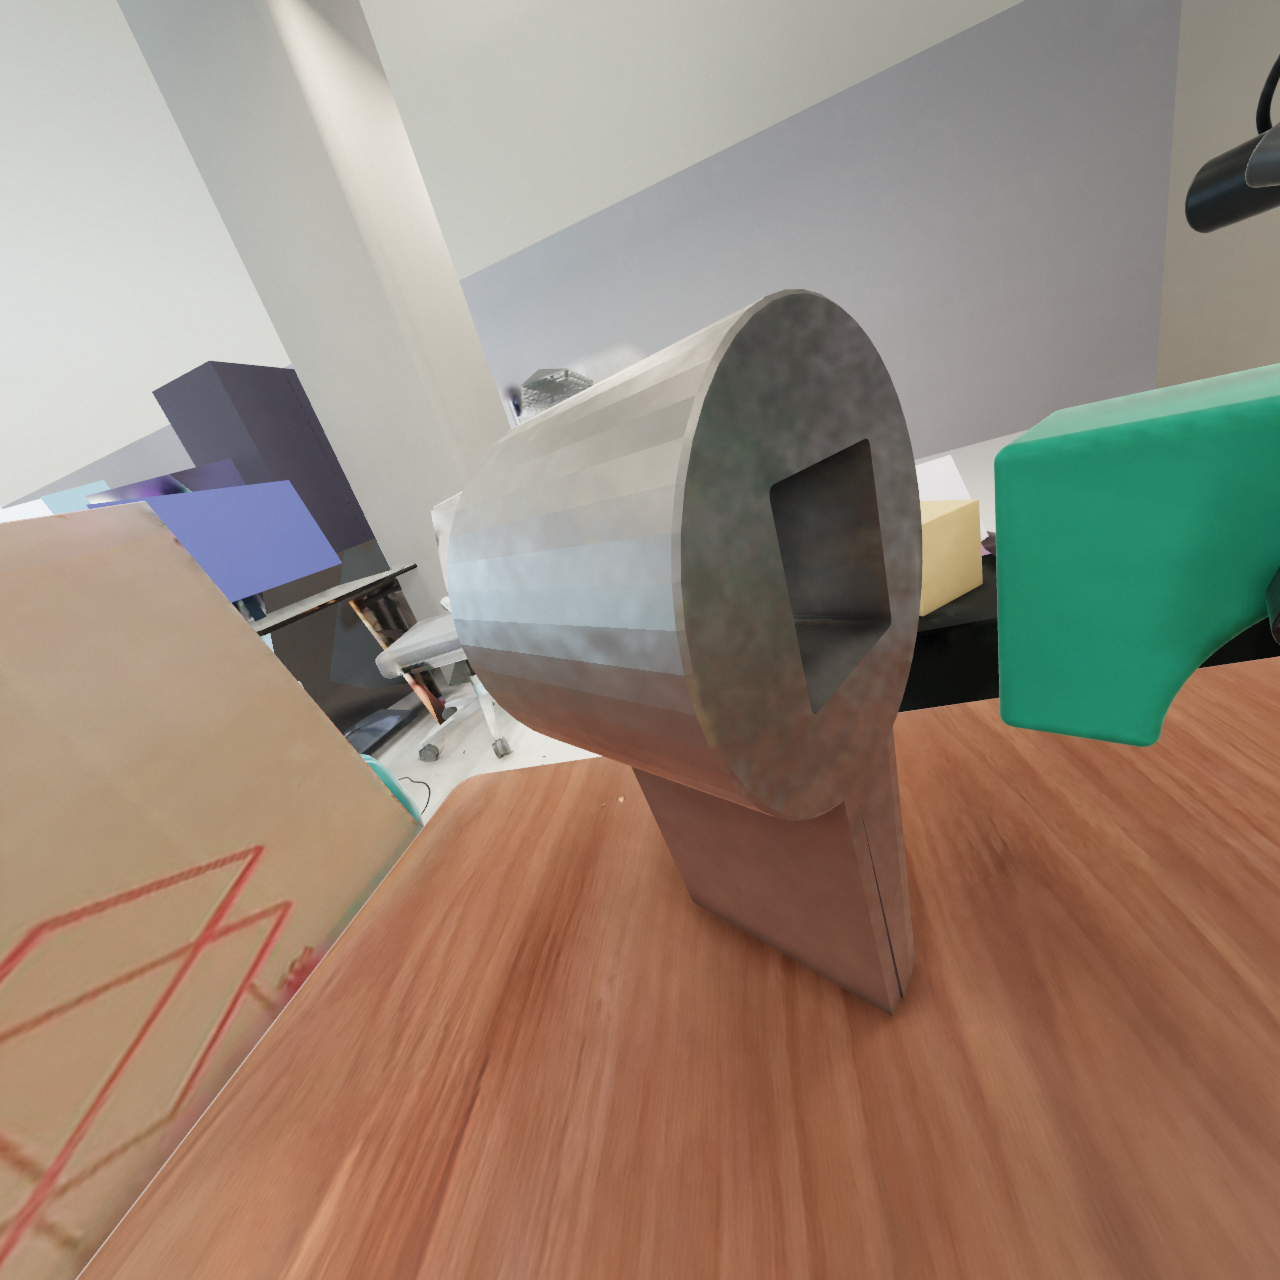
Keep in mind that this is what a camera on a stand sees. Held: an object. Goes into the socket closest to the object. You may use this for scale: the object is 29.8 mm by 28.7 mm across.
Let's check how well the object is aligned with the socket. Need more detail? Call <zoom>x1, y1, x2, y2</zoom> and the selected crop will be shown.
<zoom>580, 190, 1280, 890</zoom>
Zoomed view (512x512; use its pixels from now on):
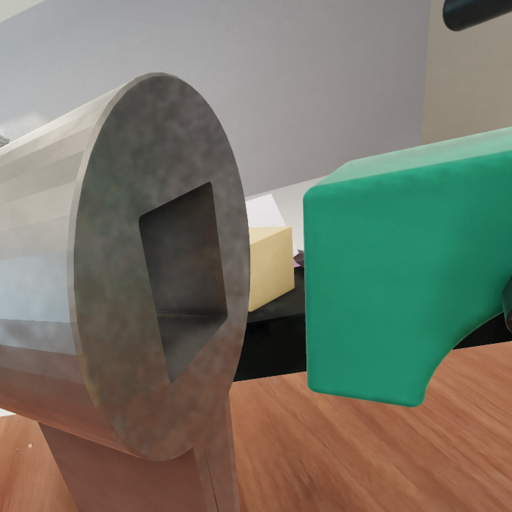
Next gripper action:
Roll the object 2.3° counterclockwise, as seen from its back end. Then slide it straight in.
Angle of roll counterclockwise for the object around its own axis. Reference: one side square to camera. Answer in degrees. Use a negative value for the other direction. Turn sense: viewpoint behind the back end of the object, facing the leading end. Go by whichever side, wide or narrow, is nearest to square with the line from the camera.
+17.2
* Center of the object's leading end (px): (325, 270)
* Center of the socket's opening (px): (192, 277)
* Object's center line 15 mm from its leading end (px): (467, 264)
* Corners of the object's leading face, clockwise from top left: (299, 190), (342, 161), (340, 320), (305, 394)
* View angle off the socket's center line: 66.0°
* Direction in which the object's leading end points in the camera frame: [-0.68, -0.07, 0.73]
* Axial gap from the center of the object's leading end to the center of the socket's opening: 21.9 mm
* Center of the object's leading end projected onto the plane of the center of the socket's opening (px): (191, 277)
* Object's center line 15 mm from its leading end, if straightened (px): (467, 262)
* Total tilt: 1.1°
